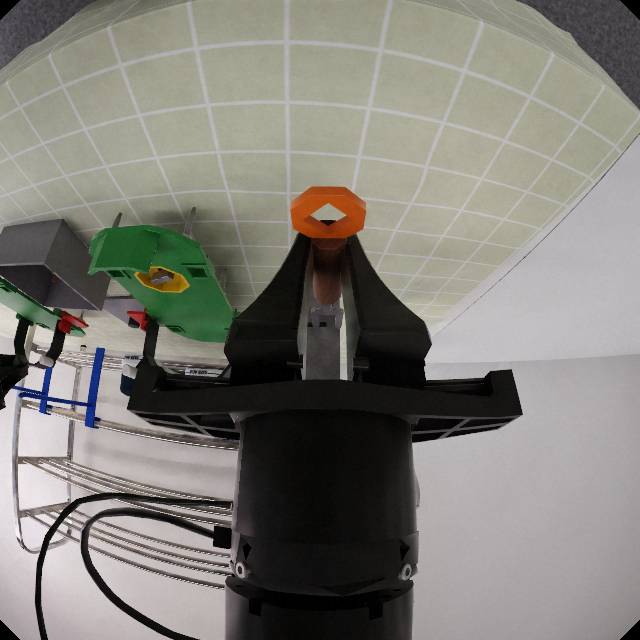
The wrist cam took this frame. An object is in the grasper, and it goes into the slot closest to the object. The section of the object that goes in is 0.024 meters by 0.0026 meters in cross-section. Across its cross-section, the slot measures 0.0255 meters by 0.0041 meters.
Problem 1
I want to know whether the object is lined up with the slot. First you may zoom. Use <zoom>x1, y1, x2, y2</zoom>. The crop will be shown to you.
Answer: <zoom>280, 260, 380, 360</zoom>
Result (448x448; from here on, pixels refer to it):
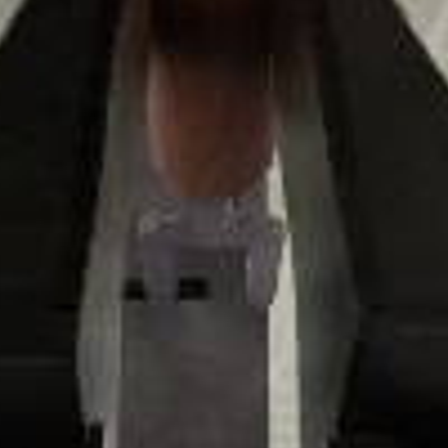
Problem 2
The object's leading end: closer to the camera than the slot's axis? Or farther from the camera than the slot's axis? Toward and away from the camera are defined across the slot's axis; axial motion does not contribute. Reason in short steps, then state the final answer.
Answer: Leading end at (211, 304), slot at (141, 288)
Gap along the axis ≈ 1.2 mm
Pushed straight in, it lands at (211, 306)
Its miss has a component of 26.7 px closer to the camera
Scale that way ≈ 4.89 px/mm
Offset = 26.7 / 4.89 = 5.5 mm
=> Closer
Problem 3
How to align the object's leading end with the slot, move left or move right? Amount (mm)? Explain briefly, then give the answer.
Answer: Leading end at (211, 304), slot at (141, 288)
Gap along the axis ≈ 1.2 mm
Pushed straight in, it lands at (211, 306)
Its miss has a component of 67.2 px right
Scale that way ≈ 5.18 px/mm
Offset = 67.2 / 5.18 = 13.0 mm
=> 13.0 mm left
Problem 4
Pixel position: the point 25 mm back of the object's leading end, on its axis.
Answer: (212, 260)
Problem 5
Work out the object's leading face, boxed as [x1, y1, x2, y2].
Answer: [153, 297, 269, 311]
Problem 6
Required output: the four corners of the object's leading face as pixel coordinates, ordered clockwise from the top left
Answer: (153, 297), (269, 299), (269, 311), (153, 310)
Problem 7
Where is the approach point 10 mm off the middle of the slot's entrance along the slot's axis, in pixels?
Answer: (138, 271)
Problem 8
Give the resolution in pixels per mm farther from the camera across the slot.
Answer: 4.9
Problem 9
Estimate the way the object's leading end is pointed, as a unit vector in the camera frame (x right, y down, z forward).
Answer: [0.02, 0.33, 0.94]
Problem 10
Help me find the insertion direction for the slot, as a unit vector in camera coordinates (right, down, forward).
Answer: [0.04, 0.35, 0.94]
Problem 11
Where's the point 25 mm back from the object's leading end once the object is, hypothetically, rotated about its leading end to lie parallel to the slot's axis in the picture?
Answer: (209, 258)
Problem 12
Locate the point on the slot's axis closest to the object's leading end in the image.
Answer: (141, 286)
